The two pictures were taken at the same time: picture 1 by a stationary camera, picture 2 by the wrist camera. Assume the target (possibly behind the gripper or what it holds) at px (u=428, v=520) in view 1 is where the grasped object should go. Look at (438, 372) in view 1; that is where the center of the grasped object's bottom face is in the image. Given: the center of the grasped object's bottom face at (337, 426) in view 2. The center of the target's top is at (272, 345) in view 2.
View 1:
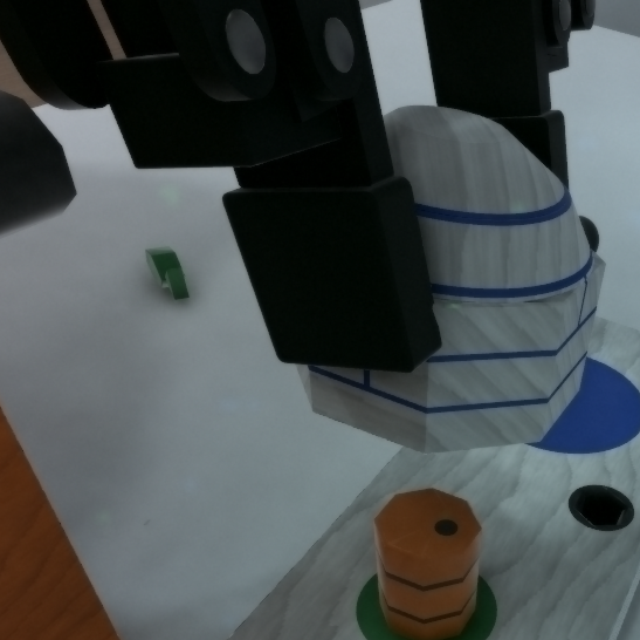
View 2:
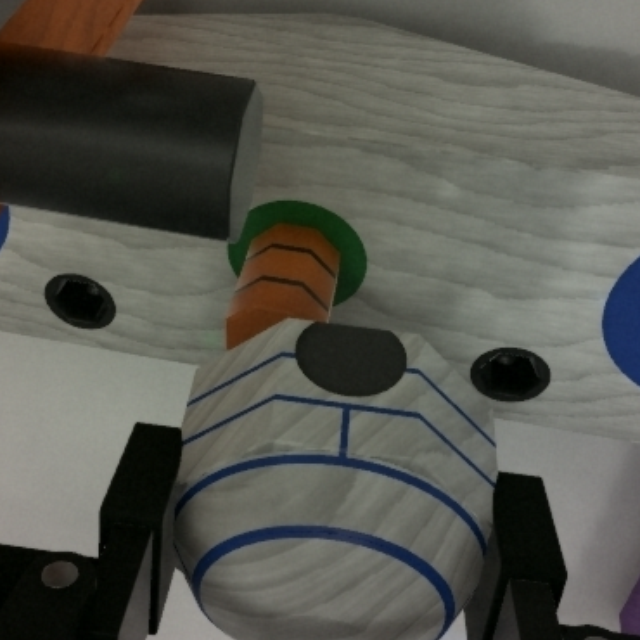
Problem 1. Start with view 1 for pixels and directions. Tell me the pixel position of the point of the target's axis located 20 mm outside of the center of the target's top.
(428, 407)
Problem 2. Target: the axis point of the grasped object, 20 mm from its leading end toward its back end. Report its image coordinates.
(446, 224)
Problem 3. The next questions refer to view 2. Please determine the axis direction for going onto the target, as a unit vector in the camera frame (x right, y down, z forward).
[0.18, -0.64, 0.75]
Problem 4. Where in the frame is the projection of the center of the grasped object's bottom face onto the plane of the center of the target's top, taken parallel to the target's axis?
(352, 337)
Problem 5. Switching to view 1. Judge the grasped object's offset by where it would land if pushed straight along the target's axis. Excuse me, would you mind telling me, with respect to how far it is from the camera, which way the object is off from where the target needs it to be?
Too far from the camera
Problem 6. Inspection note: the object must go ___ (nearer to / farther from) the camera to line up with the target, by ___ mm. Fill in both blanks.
Nearer to, 13 mm
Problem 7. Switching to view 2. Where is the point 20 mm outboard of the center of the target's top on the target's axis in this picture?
(245, 447)
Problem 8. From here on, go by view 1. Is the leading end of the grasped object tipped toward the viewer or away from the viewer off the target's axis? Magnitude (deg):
3° toward
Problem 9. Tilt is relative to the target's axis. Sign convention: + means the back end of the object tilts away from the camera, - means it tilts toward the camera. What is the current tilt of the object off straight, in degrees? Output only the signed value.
+3
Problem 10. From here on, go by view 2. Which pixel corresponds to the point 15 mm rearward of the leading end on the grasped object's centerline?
(328, 522)
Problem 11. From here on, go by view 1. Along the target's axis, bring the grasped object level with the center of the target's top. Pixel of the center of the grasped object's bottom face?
(437, 466)
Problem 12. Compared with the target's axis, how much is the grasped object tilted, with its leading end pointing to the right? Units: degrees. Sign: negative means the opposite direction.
-2
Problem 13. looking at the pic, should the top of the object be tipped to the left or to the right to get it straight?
left
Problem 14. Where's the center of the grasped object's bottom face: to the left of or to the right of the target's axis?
right
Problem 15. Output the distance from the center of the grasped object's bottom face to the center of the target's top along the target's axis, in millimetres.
17
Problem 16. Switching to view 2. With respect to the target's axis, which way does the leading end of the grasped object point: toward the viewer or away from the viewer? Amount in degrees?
0°
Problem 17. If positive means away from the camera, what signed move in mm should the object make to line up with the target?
+5 mm
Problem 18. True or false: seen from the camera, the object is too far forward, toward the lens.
True
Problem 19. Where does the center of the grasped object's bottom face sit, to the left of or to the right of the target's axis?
right
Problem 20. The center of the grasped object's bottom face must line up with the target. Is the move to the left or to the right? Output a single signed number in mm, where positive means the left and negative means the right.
+11
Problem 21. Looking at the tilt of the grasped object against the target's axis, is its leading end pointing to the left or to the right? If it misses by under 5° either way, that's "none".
none
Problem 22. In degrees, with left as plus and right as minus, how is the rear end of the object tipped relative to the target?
-4°
